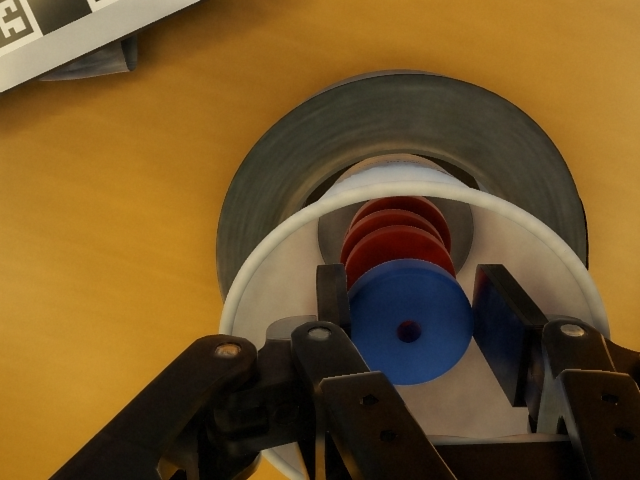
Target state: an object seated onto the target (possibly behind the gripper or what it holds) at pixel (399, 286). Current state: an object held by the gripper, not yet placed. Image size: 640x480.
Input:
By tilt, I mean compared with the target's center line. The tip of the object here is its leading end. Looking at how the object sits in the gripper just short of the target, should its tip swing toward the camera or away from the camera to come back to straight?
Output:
Its tip should swing 3° away from the camera.
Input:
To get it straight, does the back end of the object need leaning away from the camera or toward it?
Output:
Toward the camera
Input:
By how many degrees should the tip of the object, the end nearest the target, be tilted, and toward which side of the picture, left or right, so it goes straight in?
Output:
6° to the right
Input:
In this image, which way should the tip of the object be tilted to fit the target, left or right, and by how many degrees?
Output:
Right, 6 degrees
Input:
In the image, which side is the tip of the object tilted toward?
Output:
Left
